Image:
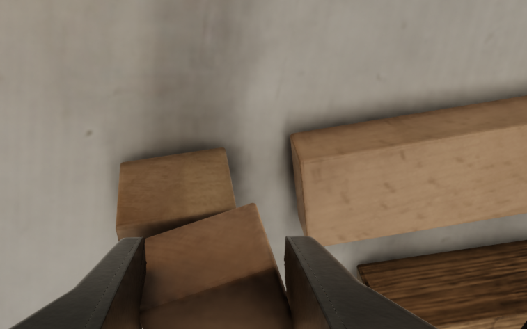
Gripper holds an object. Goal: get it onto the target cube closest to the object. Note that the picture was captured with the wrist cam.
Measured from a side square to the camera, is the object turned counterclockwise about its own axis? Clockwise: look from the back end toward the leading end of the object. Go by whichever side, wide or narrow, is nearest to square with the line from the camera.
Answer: Yes
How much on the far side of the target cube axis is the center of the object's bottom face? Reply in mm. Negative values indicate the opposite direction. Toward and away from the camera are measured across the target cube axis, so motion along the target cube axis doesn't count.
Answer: -0.6
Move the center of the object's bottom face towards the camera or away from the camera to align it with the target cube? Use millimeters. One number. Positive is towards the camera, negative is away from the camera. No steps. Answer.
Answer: -0.6
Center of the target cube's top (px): (184, 265)
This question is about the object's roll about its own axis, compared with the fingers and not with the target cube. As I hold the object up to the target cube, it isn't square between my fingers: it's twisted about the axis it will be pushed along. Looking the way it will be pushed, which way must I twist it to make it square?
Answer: Clockwise
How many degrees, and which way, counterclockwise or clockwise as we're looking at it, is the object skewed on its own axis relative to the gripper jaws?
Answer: 17 degrees counterclockwise
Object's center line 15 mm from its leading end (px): (220, 305)
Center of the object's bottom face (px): (215, 270)
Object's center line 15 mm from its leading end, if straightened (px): (220, 314)
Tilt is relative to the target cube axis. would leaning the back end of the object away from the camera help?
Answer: yes
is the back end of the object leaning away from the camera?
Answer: no
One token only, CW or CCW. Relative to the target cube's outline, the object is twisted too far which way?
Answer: CCW
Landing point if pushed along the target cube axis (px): (214, 260)
